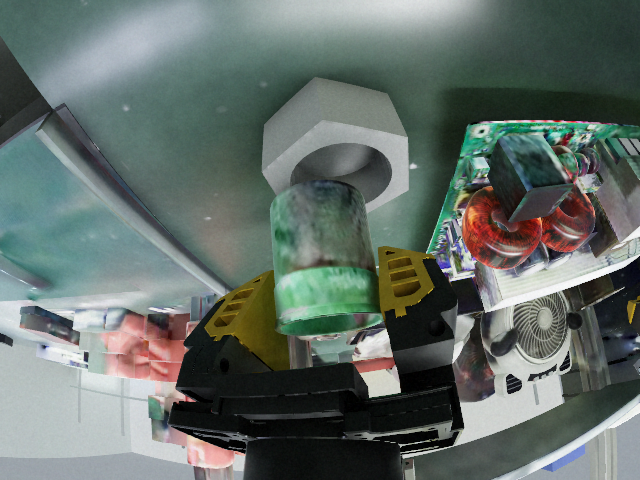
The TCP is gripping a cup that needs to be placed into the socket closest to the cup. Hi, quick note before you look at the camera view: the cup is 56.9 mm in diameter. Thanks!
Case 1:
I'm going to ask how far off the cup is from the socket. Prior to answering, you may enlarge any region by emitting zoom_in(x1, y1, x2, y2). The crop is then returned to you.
zoom_in(200, 100, 490, 390)
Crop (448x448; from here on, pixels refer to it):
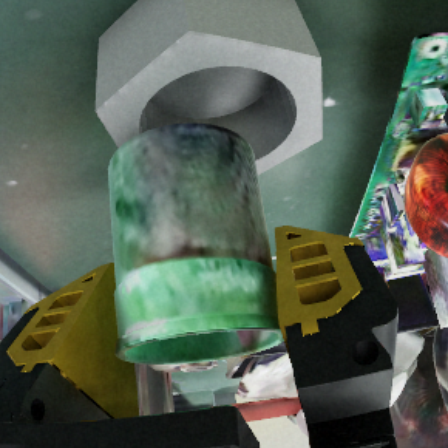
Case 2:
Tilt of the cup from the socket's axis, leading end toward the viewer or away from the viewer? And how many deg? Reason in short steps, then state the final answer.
If it were straight, the cup would be seen about 55° from end-on
It's seen about 57° from end-on
Its rear end leans 57 - 55 = 2° away from the viewer, so its leading end points toward the viewer
Answer: toward, 2°
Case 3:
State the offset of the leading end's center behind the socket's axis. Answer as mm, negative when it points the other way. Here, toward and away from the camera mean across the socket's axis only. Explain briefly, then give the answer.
Leading end at (181, 166), socket at (219, 125)
Gap along the axis ≈ 5.4 mm
Pushed straight in, it lands at (180, 155)
Its miss has a component of 24.4 px away from the viewer
Scale that way ≈ 1.62 px/mm
Offset = 24.4 / 1.62 = 15.1 mm
Answer: 15.1
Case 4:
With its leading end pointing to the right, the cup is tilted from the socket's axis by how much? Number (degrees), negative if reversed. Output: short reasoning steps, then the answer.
Leading end at (181, 166)
50 mm back along its center line: (195, 289)
If it were straight, that would be at (194, 287)
The difference has a component of 0.6 px to the right
At about 2.95 px/mm, that's 0.6 / 2.95 = 0.2 mm
Its rear end leans asin(0.2 / 50) = 0° that way
Answer: 0
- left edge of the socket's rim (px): (140, 137)
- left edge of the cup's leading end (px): (110, 177)
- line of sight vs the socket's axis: 50°
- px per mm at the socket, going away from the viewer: 1.7
